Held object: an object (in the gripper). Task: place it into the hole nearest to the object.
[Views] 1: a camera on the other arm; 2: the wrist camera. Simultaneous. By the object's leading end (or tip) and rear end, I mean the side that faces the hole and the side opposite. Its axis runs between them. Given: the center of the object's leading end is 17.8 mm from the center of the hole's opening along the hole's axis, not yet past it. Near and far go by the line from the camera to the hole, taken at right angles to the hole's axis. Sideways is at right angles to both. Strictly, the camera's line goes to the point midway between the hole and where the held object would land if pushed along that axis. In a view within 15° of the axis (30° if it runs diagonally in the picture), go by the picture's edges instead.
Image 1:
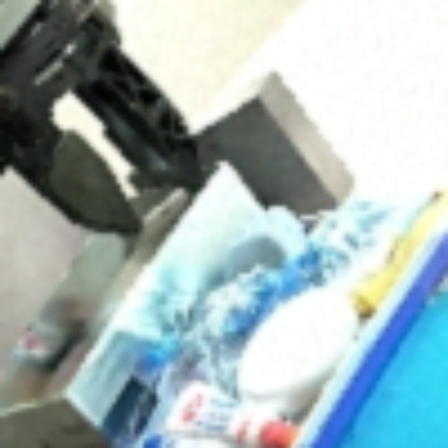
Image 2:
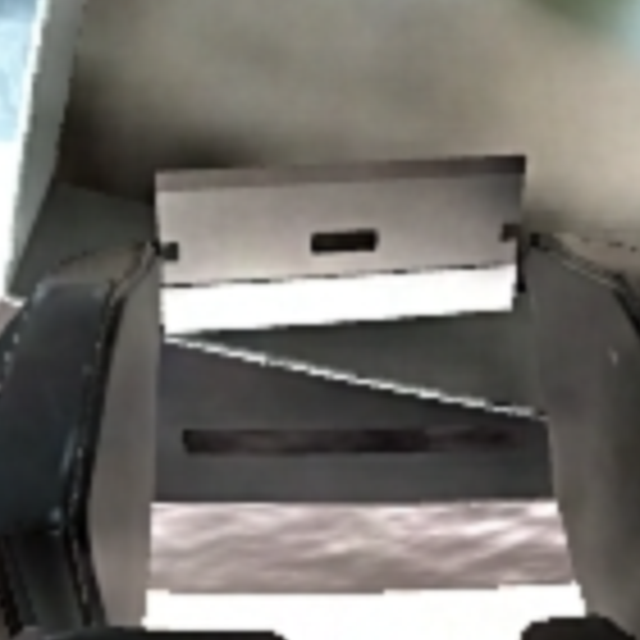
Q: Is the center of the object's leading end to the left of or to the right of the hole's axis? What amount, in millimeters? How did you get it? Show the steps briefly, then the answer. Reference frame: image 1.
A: Leading end at [174, 194], hole at [186, 164]
Gap along the axis ≈ 17.8 mm
Pushed straight in, it lands at [191, 165]
Its miss has a component of 5.5 px right
Scale that way ≈ 2.14 px/mm
Offset = 5.5 / 2.14 = 2.6 mm
Answer: right, 2.6 mm

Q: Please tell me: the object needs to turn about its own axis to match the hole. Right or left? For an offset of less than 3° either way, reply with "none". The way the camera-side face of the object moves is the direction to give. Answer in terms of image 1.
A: right

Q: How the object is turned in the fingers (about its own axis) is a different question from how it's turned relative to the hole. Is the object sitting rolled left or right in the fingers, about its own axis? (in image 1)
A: left

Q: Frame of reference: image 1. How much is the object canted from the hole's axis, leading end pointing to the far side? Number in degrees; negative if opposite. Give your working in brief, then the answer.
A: If it were straight, the object would be seen about 47° from end-on
It's seen about 50° from end-on
Its rear end leans 50 - 47 = 3° to the far side, so its leading end points to the near side
Answer: -3

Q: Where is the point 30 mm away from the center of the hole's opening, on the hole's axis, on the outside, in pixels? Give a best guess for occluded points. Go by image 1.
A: [155, 213]

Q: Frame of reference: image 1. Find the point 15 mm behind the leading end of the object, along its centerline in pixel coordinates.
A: [161, 222]

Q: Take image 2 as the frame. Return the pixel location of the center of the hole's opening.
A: [355, 441]

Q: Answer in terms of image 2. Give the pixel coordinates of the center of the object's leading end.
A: [341, 320]

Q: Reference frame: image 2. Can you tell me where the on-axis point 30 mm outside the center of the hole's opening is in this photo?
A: [364, 241]

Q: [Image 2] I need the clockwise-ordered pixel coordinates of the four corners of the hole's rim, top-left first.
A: [183, 429], [523, 424], [528, 449], [180, 454]

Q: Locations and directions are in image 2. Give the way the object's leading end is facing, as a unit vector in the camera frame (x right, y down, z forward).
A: [0.00, 0.87, 0.49]

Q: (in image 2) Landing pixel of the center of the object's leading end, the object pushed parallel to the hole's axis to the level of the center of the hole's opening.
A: [337, 429]
